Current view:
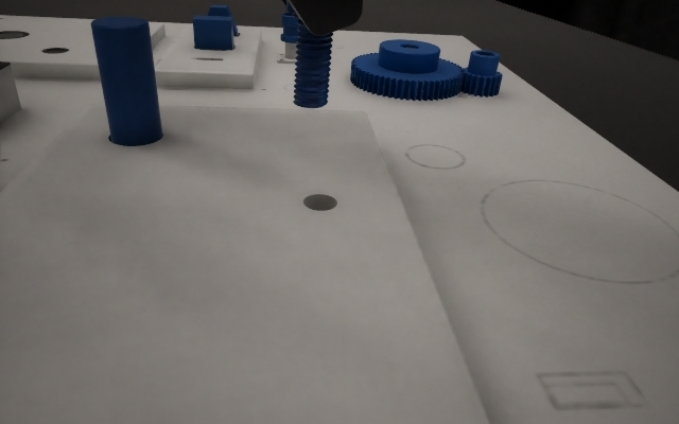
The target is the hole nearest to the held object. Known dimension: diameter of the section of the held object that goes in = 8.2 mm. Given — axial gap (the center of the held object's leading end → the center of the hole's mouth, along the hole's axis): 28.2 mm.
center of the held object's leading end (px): [310, 102]
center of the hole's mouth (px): [320, 201]
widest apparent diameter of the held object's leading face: 35 px
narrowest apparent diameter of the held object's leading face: 11 px
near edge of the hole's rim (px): [320, 210]
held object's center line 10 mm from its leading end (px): [313, 60]
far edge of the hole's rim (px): [320, 193]
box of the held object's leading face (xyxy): [293, 97, 327, 108]
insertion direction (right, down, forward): [-0.06, 0.86, 0.50]
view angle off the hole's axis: 61.0°
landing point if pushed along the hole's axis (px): [306, 206]

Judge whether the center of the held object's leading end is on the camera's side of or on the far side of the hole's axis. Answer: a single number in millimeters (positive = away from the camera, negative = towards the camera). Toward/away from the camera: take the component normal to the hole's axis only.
-3

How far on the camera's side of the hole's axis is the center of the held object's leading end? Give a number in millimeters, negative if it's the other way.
3
